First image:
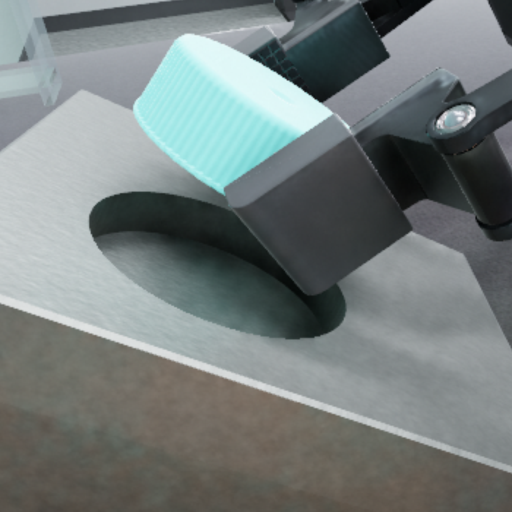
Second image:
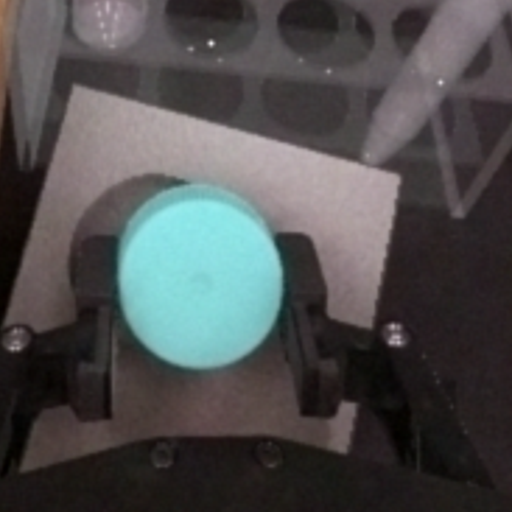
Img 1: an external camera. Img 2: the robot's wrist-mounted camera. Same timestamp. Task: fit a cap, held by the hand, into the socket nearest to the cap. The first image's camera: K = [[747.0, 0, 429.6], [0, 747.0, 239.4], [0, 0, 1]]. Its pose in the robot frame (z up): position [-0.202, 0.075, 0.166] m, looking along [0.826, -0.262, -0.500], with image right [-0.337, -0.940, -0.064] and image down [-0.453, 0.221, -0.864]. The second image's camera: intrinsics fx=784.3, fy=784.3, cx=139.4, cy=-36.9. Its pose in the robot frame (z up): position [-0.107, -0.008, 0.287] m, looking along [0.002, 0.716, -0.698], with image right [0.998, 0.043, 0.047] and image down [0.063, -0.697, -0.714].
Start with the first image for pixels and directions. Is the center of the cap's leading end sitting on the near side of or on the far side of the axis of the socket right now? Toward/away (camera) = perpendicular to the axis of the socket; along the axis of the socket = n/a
Far side
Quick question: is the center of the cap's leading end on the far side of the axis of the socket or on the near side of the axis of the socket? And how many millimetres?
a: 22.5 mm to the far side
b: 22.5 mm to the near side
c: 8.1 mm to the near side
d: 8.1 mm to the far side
d
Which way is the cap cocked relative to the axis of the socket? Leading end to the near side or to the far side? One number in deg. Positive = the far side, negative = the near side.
-1
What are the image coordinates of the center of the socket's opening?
[226, 259]
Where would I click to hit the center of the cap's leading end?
[240, 164]
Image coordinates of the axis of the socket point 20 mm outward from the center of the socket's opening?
[279, 143]
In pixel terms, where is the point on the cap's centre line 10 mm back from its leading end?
[273, 111]
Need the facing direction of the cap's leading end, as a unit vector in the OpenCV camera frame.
[-0.57, 0.79, 0.22]
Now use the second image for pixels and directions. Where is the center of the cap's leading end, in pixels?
[196, 265]
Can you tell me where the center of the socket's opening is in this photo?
[153, 262]
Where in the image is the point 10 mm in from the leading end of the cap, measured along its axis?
[199, 280]
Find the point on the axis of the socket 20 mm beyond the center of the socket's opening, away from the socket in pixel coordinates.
[157, 277]
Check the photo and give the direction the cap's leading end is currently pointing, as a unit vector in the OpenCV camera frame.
[0.00, 0.09, 1.00]
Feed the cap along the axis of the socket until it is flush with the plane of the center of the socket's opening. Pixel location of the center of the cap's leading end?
[192, 257]
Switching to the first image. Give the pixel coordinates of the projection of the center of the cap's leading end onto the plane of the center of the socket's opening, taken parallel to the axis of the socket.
[210, 230]
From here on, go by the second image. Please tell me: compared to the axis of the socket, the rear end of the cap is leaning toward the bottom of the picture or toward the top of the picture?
Down
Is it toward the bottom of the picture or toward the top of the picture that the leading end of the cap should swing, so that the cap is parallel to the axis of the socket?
Down
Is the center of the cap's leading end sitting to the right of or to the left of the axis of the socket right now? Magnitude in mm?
9.0 mm right
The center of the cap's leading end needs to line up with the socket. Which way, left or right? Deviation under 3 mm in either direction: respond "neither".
Left
